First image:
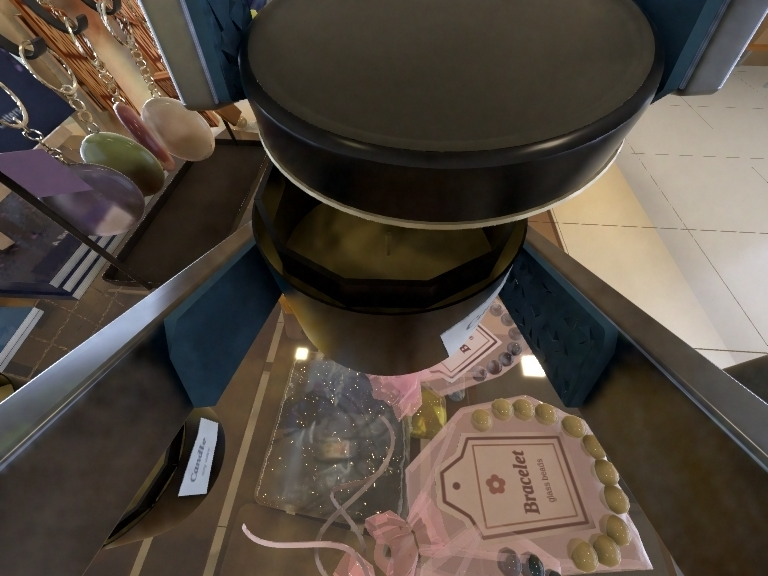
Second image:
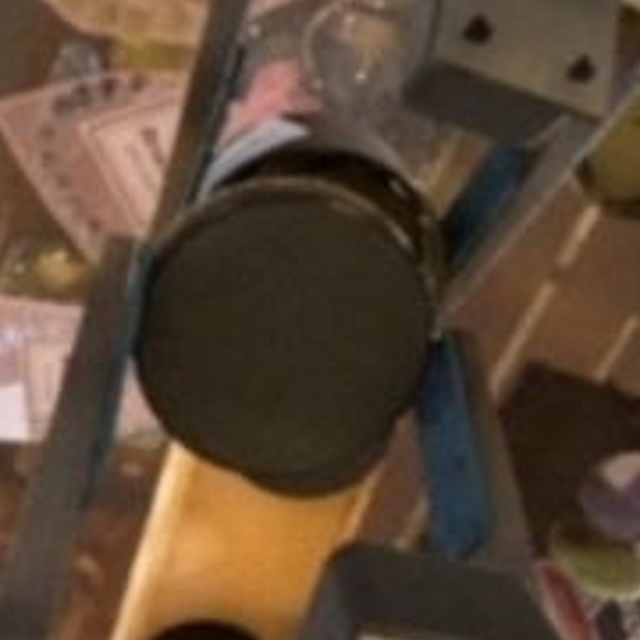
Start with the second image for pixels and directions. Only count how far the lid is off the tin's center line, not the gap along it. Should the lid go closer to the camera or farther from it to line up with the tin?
Closer
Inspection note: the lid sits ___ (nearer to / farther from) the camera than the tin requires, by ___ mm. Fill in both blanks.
Farther from, 2 mm
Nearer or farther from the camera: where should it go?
nearer
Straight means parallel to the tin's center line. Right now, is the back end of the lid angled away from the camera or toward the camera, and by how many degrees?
Toward the camera, 4.7 degrees
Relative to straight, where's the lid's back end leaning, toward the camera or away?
It's leaning toward the camera.
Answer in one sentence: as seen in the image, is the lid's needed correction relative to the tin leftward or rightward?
Its needed correction is rightward.
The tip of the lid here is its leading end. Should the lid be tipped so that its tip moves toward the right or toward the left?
Its tip should move toward the right.
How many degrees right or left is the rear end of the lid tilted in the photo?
5.3° right.
